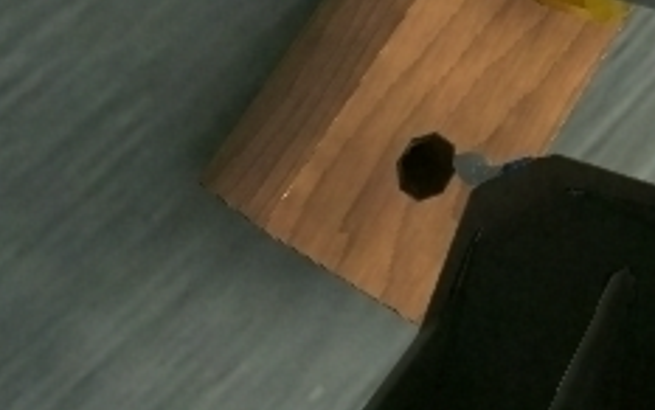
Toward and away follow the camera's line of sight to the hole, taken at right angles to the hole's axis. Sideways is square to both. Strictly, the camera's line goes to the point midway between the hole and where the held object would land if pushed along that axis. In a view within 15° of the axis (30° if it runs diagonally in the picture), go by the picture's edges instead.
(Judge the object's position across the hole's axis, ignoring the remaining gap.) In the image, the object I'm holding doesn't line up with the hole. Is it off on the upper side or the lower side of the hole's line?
upper
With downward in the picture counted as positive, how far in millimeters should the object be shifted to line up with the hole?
+2.6 mm
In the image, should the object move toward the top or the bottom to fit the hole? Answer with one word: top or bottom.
bottom
